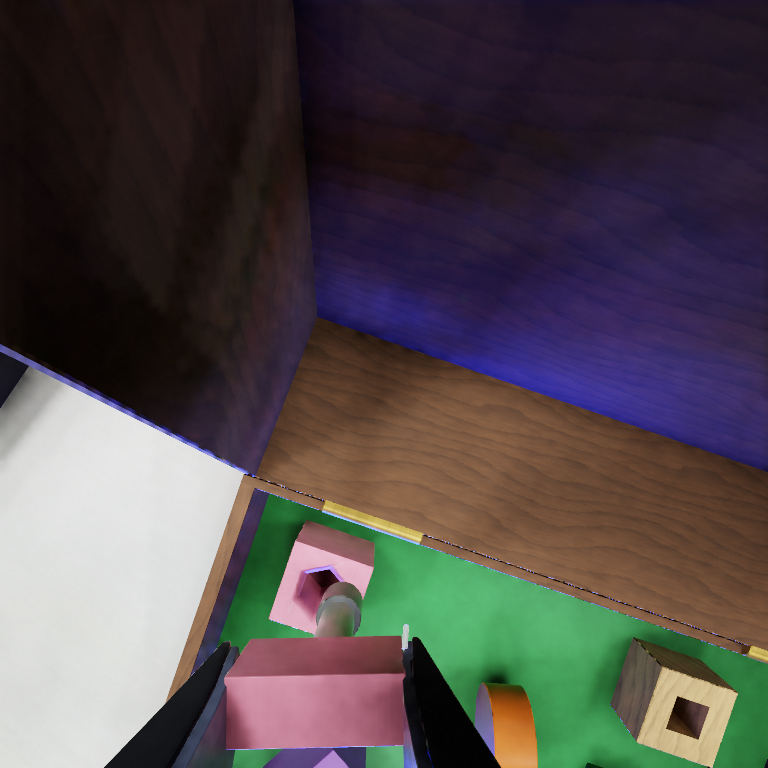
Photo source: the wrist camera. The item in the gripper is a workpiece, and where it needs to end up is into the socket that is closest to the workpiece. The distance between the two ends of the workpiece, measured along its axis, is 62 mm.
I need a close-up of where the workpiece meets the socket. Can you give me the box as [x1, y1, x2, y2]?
[280, 470, 490, 680]
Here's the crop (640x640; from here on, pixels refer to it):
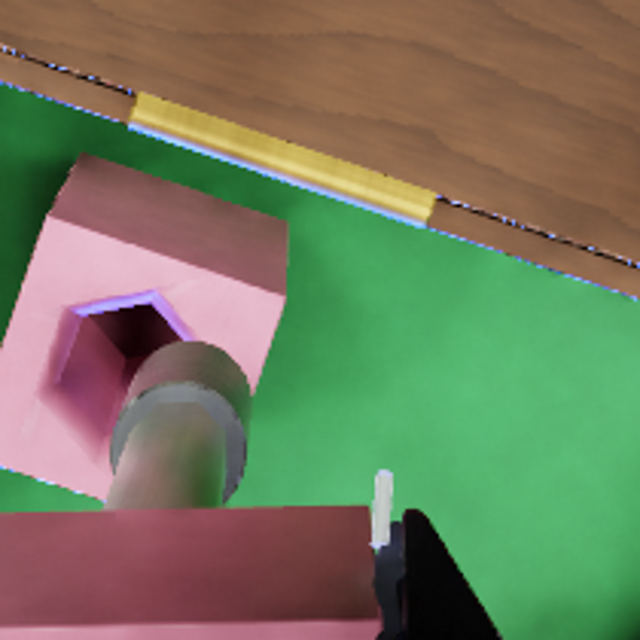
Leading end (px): (190, 404)
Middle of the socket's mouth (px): (125, 376)
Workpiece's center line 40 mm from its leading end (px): (146, 576)
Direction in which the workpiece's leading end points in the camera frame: [0.00, 0.11, 0.99]
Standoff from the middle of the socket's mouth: 18.3 mm
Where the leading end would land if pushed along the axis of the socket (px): (202, 330)

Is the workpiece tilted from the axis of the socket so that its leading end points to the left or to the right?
Right

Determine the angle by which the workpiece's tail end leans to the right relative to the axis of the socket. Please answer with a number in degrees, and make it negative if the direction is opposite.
-2

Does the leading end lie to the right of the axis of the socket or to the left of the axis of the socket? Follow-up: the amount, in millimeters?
Right, 6.6 mm

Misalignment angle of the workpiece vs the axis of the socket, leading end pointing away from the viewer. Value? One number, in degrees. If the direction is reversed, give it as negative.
7

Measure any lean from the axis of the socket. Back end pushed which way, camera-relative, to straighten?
Away from the camera.

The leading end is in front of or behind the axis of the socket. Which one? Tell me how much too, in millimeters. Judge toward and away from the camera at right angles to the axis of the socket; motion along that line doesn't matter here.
In front, 6.3 mm
